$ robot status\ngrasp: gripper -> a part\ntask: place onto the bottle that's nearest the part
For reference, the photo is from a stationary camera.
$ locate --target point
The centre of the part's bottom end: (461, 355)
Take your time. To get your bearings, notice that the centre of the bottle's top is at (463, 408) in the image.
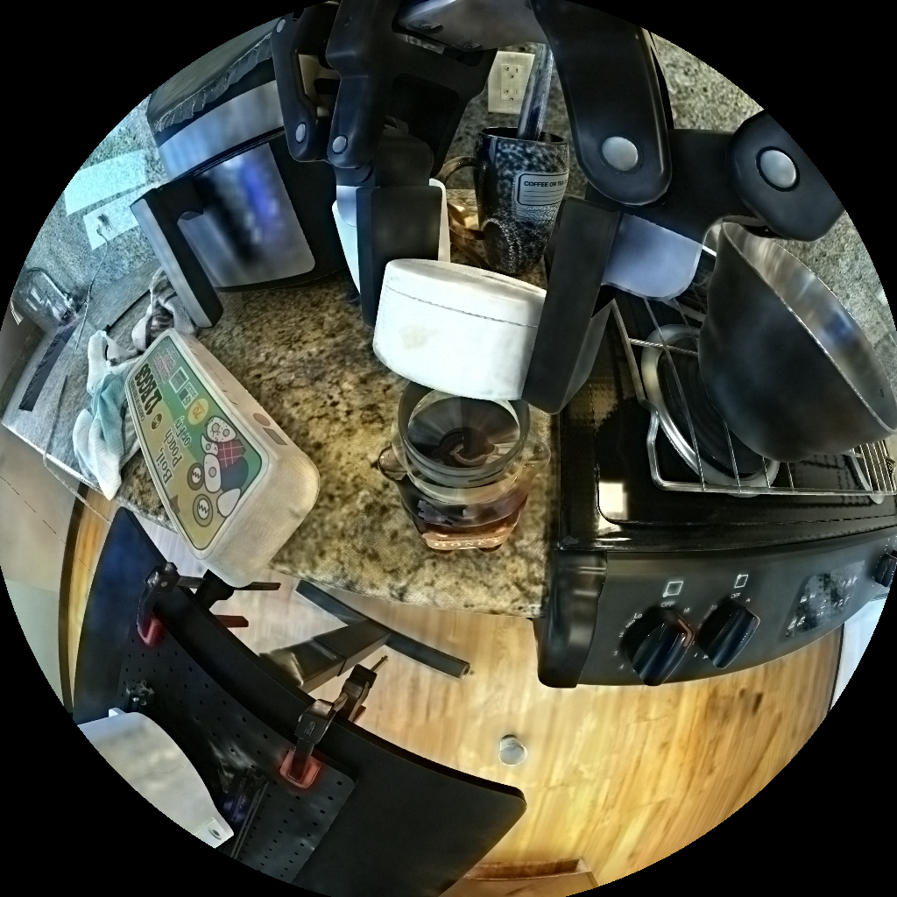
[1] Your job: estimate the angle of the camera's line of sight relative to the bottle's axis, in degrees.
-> 31
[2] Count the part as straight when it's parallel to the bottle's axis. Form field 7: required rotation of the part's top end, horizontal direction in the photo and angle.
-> Left, 14°
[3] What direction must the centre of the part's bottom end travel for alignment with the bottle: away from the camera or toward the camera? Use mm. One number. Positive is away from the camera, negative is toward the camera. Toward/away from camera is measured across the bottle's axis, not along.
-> -8.0
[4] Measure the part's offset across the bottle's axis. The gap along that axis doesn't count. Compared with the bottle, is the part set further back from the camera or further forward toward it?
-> Further back
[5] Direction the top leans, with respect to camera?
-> Away from the camera.
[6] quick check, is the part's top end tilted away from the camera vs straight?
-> yes
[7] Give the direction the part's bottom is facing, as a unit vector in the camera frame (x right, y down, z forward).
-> [-0.20, 0.77, 0.61]
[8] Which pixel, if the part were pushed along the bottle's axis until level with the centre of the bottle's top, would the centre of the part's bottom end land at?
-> (461, 382)
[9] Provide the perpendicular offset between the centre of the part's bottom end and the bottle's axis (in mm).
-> 8.0
